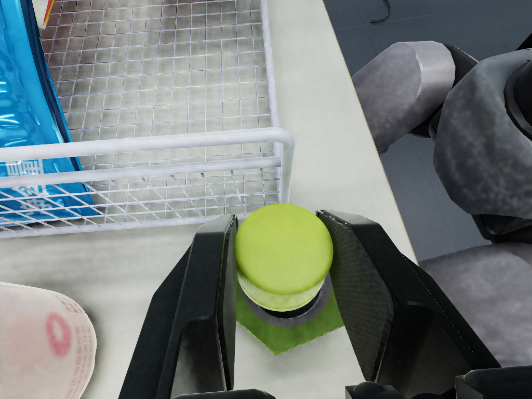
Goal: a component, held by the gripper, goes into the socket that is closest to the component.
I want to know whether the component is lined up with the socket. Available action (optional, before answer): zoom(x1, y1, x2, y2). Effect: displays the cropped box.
zoom(190, 200, 350, 360)
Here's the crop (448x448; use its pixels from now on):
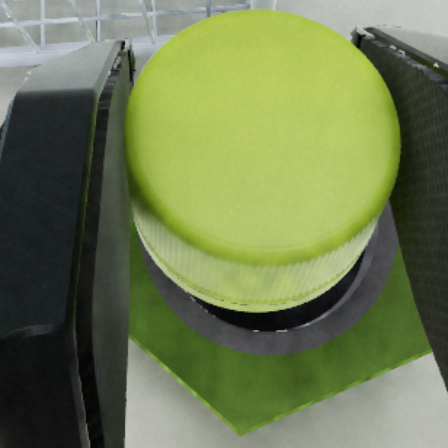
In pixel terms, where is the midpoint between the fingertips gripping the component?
(242, 39)
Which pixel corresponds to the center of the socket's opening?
(267, 213)
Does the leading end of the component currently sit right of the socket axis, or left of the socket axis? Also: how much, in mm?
2.5 mm left
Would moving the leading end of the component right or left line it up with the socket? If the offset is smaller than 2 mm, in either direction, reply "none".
right
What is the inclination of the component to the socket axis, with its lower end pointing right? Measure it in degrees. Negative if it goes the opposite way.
-3
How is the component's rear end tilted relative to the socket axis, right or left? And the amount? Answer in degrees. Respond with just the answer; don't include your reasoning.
3 degrees right
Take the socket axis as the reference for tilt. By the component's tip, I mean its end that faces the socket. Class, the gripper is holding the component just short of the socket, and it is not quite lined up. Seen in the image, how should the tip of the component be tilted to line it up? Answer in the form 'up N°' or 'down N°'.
up 12°
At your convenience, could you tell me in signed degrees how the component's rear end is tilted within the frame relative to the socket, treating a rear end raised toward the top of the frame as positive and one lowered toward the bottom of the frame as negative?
+12°
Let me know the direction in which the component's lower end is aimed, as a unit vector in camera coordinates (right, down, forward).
[-0.02, 0.56, 0.83]
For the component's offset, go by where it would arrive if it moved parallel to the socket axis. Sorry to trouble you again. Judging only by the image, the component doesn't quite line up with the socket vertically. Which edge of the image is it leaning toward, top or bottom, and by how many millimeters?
Top, 0.7 mm
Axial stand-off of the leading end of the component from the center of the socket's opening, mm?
Unclear when looking along the axis: probably 10 to 23 mm. A look from the side would settle it.
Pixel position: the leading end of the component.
(252, 186)
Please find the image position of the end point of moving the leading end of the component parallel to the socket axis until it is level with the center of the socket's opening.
(250, 209)
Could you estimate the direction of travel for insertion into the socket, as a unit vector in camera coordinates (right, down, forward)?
[0.03, 0.36, 0.93]
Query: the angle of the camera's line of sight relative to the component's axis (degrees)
21
